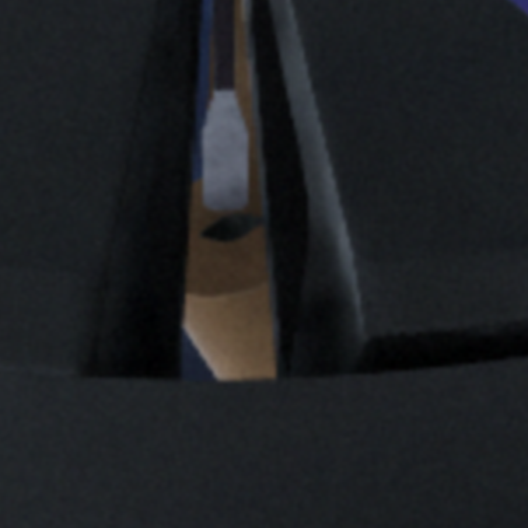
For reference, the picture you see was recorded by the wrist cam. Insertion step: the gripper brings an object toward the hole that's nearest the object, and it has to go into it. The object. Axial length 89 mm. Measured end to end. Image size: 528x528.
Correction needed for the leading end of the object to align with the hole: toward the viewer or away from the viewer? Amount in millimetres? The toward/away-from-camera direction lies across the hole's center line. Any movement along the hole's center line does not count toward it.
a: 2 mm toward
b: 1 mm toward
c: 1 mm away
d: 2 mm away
a

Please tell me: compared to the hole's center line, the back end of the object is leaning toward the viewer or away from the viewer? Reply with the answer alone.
Toward

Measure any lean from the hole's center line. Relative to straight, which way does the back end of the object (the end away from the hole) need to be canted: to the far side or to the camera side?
Far side

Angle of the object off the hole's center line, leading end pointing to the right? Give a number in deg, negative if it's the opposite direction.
-16.1

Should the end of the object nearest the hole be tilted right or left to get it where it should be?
right

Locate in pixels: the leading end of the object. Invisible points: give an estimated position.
[225, 209]

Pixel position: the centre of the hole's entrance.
[232, 227]

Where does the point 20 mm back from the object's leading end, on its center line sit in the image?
[224, 114]

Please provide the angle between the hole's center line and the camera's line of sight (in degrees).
46.5

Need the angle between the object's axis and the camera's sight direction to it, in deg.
40.2

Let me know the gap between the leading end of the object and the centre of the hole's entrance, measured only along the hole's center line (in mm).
2

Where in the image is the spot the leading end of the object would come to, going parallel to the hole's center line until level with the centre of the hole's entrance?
[230, 217]

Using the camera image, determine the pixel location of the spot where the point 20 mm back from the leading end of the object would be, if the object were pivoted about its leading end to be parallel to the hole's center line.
[175, 113]

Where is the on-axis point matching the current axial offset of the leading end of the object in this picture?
[227, 219]
